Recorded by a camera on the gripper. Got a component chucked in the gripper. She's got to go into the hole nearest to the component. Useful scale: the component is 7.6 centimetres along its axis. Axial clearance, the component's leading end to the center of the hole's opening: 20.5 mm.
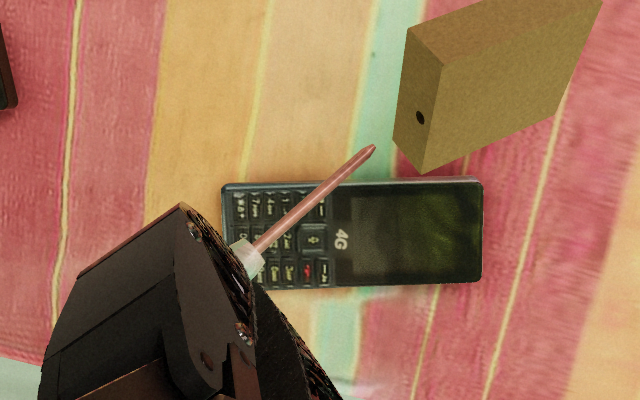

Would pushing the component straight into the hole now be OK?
Not yet. Swing the component's rear end 17 degrees up in the image, pivoting on its leading end. Shift the component 2.6 mm up in the image and 2.4 mm away from the camera. Then slide it straight in.
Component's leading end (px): [373, 146]
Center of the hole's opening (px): [420, 117]
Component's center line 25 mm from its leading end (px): [317, 194]
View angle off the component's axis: 67 degrees
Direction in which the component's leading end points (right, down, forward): [0.72, -0.63, 0.28]
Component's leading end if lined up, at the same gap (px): [368, 139]
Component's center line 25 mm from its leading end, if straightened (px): [305, 175]
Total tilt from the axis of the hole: 17 degrees
